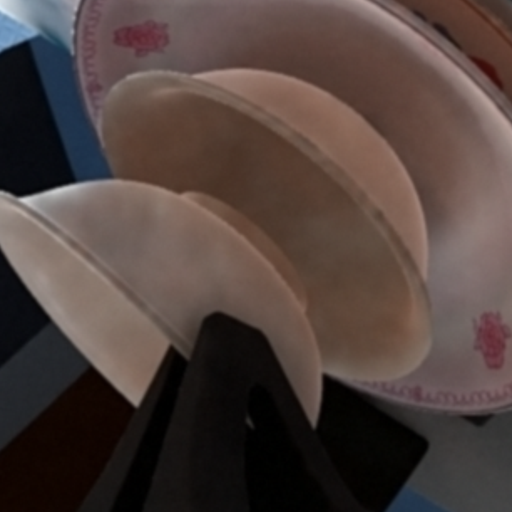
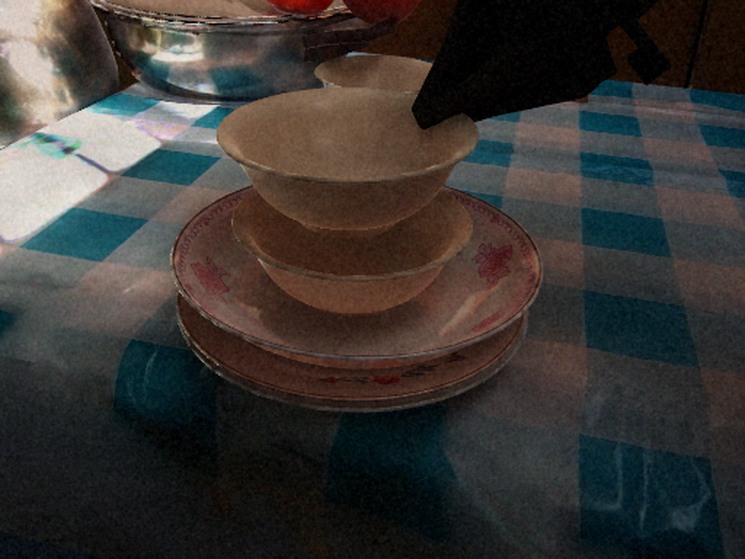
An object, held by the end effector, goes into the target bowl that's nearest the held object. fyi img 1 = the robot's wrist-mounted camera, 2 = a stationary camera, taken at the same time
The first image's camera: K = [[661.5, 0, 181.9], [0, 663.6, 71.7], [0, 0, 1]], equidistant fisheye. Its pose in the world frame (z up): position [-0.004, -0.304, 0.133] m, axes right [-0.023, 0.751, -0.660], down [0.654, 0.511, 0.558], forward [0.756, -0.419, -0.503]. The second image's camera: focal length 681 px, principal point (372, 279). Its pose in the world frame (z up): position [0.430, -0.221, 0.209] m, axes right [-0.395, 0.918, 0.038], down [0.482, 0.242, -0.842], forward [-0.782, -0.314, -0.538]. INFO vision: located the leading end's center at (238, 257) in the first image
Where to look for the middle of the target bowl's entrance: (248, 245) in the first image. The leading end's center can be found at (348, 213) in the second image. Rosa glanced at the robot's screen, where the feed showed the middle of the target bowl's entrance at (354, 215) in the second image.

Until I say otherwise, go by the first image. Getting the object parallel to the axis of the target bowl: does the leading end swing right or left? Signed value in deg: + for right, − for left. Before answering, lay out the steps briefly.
Leading end at (238, 257)
30 mm back along its center line: (164, 332)
If it were straight, that would be at (166, 333)
The difference has a component of 2.2 px left
At about 3.76 px/mm, that's 2.2 / 3.76 = 0.6 mm
Its tail end leans asin(0.6 / 30) = 1° that way, so its leading end points right
So: -1

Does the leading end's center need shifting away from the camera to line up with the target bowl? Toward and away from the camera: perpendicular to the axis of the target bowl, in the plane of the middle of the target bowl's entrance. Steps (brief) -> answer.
The first image: leading end at (238, 257), target bowl at (248, 245)
The second image: leading end at (348, 213), target bowl at (354, 215)
Let g be the gap along the axis, d the offset away from the first image's camera, and s the offset to the right in the first image
s ≈ 0.1 mm
In the first image it looks 4.5 mm out along the axis: 0.91 g + 0.4 d = 4.5
In the second image it looks 0.9 mm out along the axis: 0.89 g - 0.37 d - 0.27 s = 0.9
Solving: g = 2.9 mm, d = 4.6 mm
So: no
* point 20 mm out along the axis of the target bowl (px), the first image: (201, 296)
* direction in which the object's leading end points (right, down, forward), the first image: [0.68, -0.55, 0.49]
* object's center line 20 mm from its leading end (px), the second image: (348, 175)
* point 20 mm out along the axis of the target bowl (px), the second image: (355, 177)
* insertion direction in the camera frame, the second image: [-0.04, 0.84, 0.54]
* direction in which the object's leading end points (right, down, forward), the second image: [-0.01, 0.84, 0.54]
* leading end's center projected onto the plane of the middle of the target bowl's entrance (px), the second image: (348, 219)
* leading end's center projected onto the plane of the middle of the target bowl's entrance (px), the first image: (244, 250)
